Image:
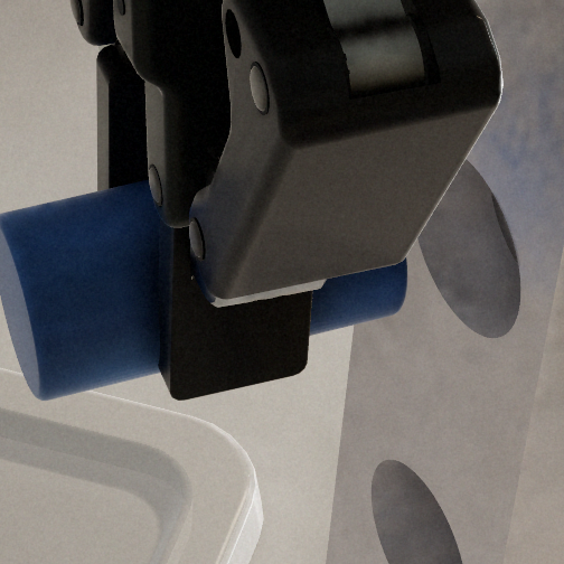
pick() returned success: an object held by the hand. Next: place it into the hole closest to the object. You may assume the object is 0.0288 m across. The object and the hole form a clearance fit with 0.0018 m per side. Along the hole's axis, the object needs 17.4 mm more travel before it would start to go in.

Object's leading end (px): [377, 223]
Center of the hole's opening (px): [464, 242]
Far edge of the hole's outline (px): [423, 256]
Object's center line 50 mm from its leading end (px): [64, 297]
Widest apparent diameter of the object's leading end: 187 px
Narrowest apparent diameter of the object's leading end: 49 px
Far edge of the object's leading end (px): [356, 233]
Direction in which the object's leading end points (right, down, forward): [0.94, -0.23, 0.26]
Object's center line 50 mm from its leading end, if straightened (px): [87, 327]
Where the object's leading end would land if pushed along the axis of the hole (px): [472, 189]
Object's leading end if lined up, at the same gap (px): [371, 276]
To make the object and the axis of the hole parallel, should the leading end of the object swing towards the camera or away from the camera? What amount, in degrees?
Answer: Away, 9.7°
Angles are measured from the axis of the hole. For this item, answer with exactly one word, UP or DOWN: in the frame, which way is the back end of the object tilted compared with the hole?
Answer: UP
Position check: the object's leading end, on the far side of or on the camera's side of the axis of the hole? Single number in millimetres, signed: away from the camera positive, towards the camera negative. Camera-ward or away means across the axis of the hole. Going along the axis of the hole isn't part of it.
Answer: -9
